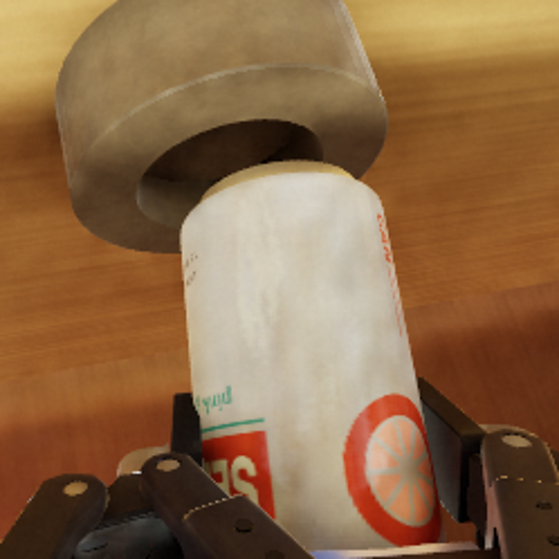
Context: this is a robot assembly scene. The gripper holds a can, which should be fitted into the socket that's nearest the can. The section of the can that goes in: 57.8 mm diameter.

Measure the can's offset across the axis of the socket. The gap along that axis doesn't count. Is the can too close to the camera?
Yes.
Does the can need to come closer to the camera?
No.
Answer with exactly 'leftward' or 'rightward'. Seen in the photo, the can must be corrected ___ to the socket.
leftward
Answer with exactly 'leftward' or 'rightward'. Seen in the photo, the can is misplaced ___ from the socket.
rightward
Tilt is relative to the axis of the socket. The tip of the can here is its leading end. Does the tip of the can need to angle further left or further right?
Further left
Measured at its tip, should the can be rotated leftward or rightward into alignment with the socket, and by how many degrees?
Leftward, 8°
